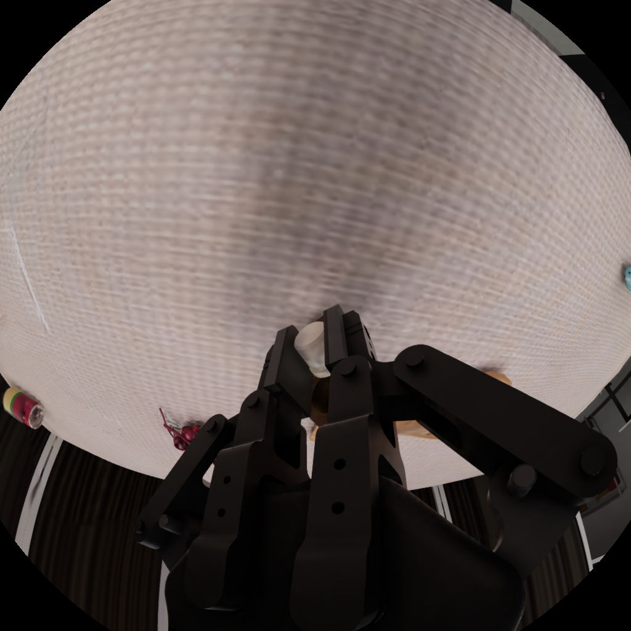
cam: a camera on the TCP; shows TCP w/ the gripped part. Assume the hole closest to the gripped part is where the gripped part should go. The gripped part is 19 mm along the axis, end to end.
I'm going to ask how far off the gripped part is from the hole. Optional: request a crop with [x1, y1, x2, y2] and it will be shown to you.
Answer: [300, 280, 430, 410]
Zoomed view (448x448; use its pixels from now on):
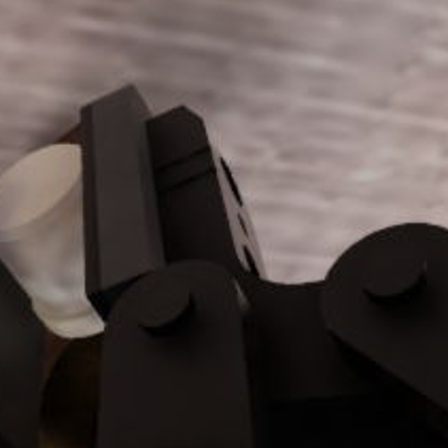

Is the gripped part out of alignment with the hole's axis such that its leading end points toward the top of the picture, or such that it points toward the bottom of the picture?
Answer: Down

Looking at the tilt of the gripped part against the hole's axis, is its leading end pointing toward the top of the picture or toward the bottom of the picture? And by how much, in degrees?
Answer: Down, 15°

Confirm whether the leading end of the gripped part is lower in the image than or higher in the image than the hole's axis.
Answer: Higher

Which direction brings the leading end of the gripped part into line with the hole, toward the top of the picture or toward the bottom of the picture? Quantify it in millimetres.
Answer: Down, 11.0 mm
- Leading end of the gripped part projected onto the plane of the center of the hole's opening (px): (154, 328)
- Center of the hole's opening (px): (99, 386)
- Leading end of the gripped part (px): (101, 287)
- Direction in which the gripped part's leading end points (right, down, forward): [0.48, 0.76, 0.44]
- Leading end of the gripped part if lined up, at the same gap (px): (43, 350)
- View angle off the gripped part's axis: 54°

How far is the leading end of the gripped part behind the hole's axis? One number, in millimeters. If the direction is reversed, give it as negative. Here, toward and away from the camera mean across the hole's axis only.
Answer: -2.1
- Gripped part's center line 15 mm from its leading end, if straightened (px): (23, 227)
